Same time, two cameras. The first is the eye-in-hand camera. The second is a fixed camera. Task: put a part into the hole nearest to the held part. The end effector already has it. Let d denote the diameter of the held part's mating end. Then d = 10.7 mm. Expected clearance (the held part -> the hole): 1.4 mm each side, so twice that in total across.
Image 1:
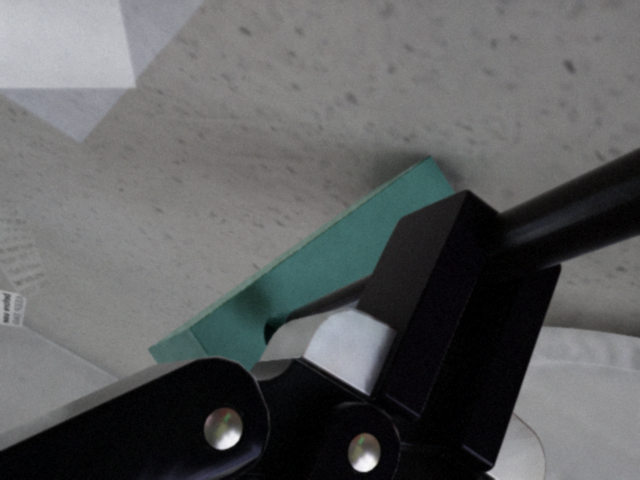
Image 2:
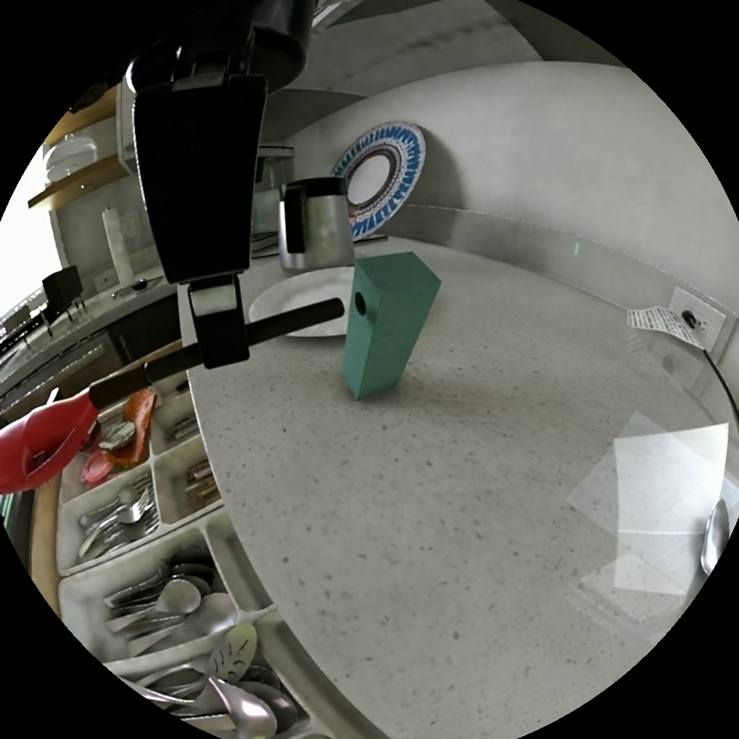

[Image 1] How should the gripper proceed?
Move the part 2.3 mm away from the viewer. Then slide it straight in.
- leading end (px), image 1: (300, 330)
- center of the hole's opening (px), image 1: (286, 335)
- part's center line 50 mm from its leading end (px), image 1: (426, 279)
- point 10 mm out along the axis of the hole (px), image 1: (305, 328)
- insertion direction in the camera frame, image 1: [-0.51, 0.29, 0.81]
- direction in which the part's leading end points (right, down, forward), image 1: [-0.49, 0.30, 0.82]
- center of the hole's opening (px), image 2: (360, 304)
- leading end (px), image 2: (341, 306)
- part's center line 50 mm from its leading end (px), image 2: (244, 336)
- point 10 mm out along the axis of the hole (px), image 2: (342, 308)
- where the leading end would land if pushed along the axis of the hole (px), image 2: (361, 301)
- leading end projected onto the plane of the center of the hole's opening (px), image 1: (279, 338)
